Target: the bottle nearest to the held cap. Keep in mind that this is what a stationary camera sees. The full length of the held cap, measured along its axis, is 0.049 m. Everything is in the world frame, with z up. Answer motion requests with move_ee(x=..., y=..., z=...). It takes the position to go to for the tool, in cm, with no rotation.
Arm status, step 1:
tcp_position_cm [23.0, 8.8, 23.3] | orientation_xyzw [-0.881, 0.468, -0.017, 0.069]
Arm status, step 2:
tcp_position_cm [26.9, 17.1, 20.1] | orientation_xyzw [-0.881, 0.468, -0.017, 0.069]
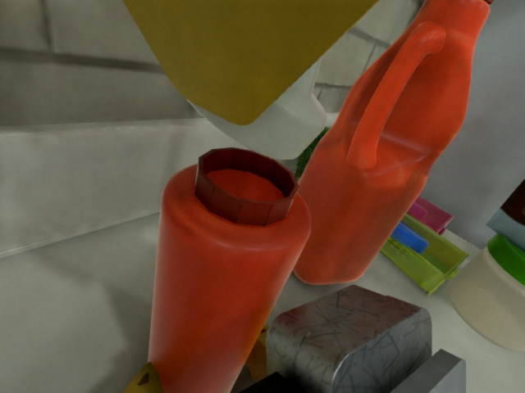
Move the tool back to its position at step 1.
move_ee(x=23.0, y=8.8, z=23.3)
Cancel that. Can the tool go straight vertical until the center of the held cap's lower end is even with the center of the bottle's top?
move_ee(x=26.9, y=17.1, z=17.9)
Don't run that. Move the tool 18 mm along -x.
move_ee(x=25.1, y=17.1, z=20.1)
